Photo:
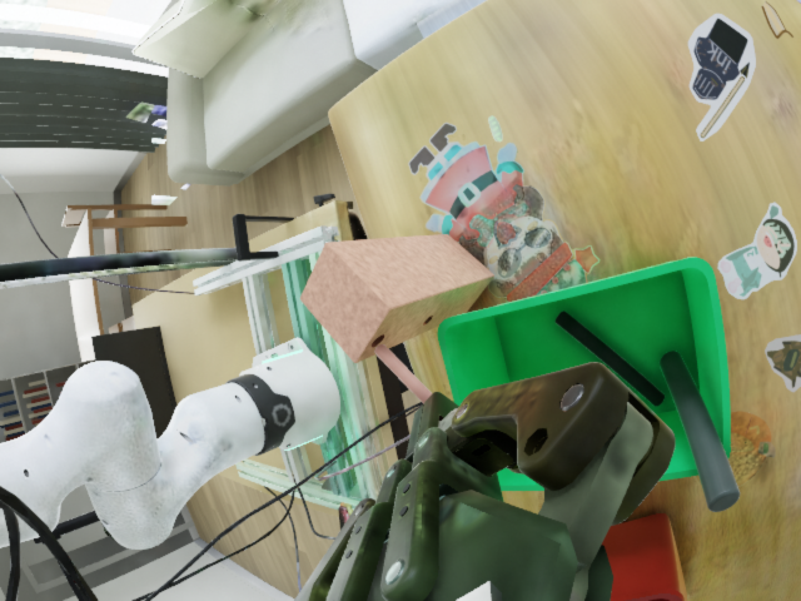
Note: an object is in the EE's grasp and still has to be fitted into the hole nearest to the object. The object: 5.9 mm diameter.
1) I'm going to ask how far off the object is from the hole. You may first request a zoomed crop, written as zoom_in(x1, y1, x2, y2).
zoom_in(300, 290, 430, 420)
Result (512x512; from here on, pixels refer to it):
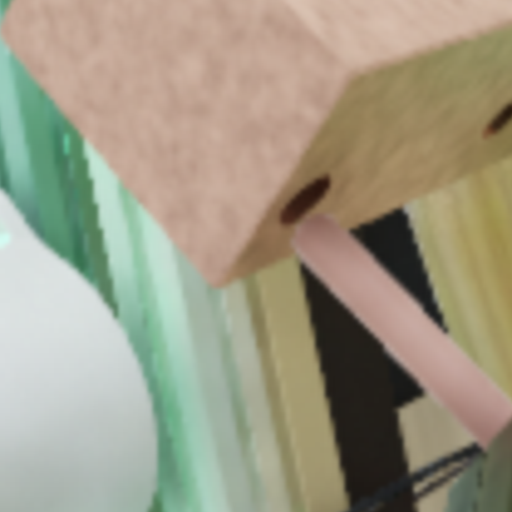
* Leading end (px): [304, 224]
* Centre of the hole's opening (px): [305, 201]
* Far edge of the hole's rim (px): [312, 208]
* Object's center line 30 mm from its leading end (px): [481, 408]
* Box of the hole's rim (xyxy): [277, 175, 331, 225]
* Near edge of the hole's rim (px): [297, 192]
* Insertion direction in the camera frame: [-0.67, -0.67, 0.34]
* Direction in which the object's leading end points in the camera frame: [-0.68, -0.65, 0.35]
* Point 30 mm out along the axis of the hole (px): [476, 385]
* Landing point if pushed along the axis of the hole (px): [290, 208]
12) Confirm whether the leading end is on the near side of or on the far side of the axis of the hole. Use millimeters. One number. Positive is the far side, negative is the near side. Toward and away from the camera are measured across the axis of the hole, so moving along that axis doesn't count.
-2
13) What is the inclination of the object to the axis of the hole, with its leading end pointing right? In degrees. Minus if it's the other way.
-1.0
